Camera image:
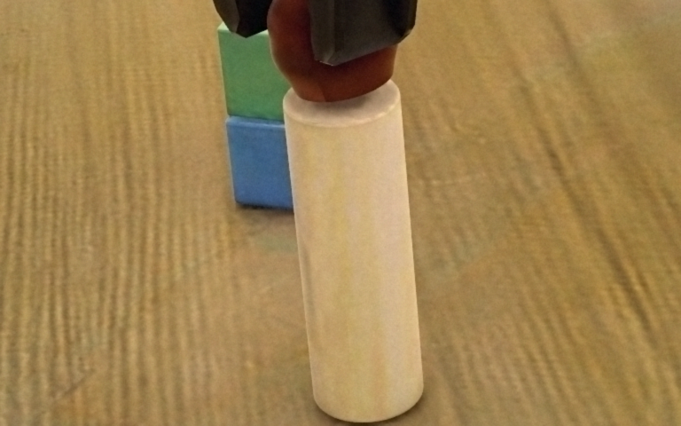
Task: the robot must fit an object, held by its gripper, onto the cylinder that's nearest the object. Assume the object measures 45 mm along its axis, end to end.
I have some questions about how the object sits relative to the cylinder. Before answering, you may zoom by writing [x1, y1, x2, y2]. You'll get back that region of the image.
[230, 0, 460, 230]
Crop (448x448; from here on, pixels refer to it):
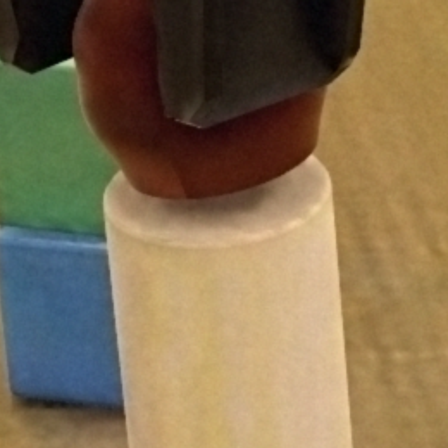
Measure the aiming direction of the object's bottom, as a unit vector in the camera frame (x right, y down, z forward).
[0.21, 0.88, 0.43]
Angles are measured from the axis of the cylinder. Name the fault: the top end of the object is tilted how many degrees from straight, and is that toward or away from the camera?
4 degrees away from the camera
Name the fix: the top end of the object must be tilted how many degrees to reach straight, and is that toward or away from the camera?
4 degrees toward the camera
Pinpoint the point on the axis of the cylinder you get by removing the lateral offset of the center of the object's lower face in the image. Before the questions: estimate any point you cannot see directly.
(214, 161)
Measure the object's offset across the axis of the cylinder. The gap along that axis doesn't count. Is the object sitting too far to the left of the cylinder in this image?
No
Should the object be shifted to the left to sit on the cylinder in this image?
Yes
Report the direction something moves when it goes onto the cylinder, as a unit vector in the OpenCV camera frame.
[0.08, 0.86, 0.50]
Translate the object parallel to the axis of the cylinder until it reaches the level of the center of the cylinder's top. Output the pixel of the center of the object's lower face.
(224, 179)
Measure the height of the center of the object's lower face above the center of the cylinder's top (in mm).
3.5 mm
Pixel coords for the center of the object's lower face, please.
(222, 155)
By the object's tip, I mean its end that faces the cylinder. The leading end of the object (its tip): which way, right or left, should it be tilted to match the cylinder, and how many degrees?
Left, 7°
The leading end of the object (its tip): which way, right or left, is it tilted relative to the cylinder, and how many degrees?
Right, 7°
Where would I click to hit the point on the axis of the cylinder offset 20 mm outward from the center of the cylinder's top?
(203, 44)
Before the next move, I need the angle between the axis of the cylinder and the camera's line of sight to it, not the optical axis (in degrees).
63°
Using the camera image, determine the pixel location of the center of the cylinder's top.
(216, 185)
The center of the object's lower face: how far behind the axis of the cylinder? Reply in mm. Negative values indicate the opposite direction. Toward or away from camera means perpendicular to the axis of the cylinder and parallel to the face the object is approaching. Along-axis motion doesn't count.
1.3
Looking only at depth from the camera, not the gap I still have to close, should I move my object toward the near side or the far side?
Toward the near side.
